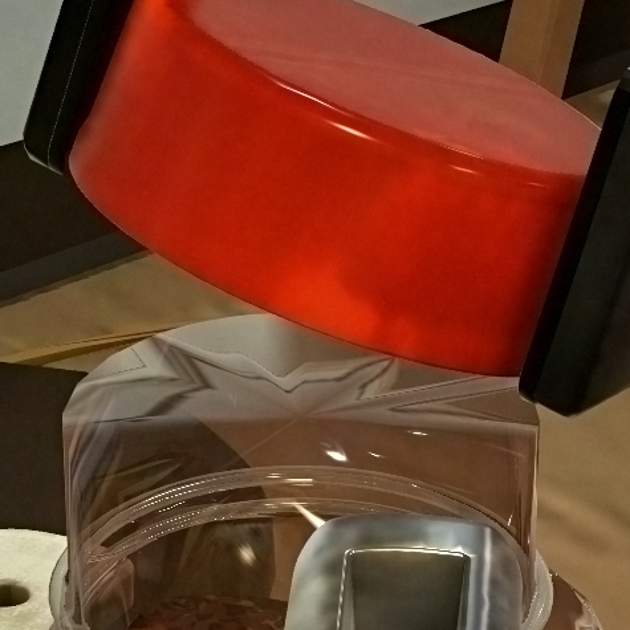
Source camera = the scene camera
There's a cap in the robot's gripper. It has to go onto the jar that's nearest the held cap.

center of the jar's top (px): (301, 414)
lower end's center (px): (317, 260)
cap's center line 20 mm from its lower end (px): (386, 87)
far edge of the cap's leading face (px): (301, 184)
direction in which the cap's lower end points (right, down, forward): [-0.36, 0.89, 0.28]
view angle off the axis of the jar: 62 degrees
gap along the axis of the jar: 16 mm
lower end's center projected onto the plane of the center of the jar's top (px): (317, 395)

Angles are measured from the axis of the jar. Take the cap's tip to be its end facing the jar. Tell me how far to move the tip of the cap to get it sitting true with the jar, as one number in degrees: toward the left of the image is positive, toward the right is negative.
-21°

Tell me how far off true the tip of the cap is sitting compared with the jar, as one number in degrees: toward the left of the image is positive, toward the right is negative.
21°

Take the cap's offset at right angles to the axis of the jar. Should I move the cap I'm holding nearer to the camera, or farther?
I should move it nearer.

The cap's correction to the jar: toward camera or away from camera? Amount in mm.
Toward camera, 4 mm.

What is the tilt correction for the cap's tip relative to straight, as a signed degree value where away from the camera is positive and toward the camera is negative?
+10°

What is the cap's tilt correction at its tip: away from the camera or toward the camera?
The tip needs 10° away from the camera.
